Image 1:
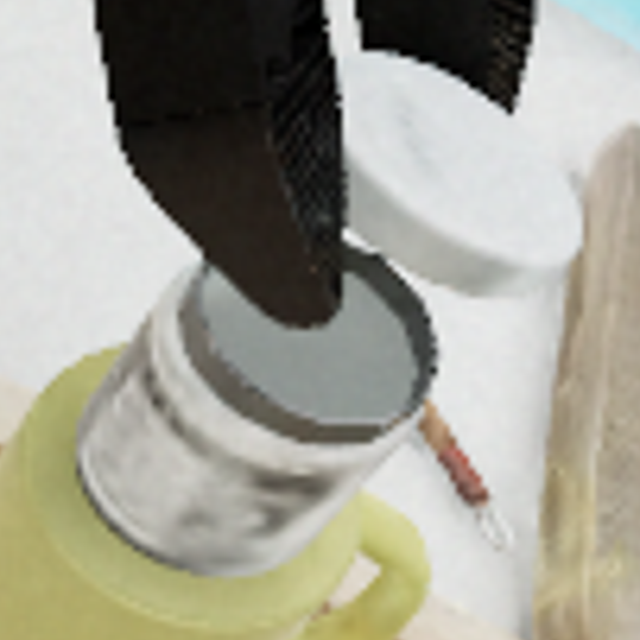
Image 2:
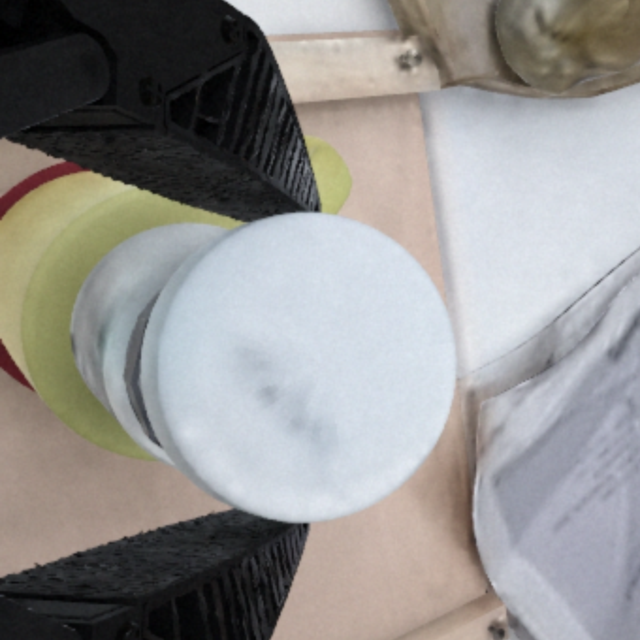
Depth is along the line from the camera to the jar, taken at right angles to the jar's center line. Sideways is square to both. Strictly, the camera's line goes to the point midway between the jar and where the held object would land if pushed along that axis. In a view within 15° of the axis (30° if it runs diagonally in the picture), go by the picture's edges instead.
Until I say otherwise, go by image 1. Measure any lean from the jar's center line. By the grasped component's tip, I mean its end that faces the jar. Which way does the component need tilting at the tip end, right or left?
Right

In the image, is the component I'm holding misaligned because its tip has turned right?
No

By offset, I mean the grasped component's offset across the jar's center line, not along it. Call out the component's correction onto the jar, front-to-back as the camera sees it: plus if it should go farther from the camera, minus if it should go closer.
-8.8 mm

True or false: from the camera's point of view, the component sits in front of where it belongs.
False

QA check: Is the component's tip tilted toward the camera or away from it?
The tip is tilted 12° toward the camera.

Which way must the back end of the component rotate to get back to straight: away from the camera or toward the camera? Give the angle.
Toward the camera, 12°
